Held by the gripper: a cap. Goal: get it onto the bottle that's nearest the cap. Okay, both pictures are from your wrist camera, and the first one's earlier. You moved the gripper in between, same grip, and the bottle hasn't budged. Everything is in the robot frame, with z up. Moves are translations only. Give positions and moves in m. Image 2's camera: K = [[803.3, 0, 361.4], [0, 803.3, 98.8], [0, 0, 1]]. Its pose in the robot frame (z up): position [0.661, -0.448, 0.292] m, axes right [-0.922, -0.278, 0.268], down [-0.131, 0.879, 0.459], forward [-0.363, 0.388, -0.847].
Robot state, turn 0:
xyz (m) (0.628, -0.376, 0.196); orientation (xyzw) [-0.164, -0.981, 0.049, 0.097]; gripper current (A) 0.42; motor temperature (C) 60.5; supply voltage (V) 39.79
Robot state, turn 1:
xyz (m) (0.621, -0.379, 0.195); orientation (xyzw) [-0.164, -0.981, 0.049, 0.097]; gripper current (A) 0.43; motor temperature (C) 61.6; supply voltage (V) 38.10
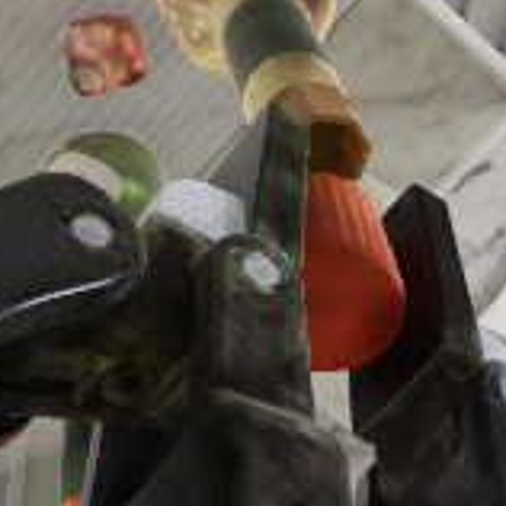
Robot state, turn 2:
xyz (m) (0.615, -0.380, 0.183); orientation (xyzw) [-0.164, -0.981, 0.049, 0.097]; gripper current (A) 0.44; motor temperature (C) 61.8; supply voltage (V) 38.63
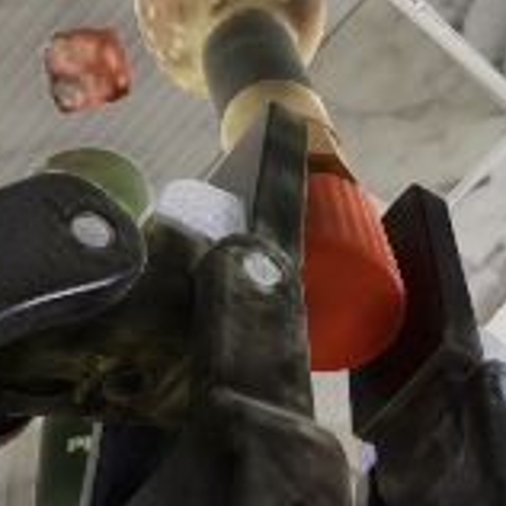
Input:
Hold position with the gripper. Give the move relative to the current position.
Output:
(0.000, 0.000, 0.000)

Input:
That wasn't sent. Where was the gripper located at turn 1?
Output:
(0.621, -0.379, 0.195)

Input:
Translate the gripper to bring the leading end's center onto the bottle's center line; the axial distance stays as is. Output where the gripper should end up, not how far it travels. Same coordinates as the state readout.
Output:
(0.615, -0.382, 0.183)
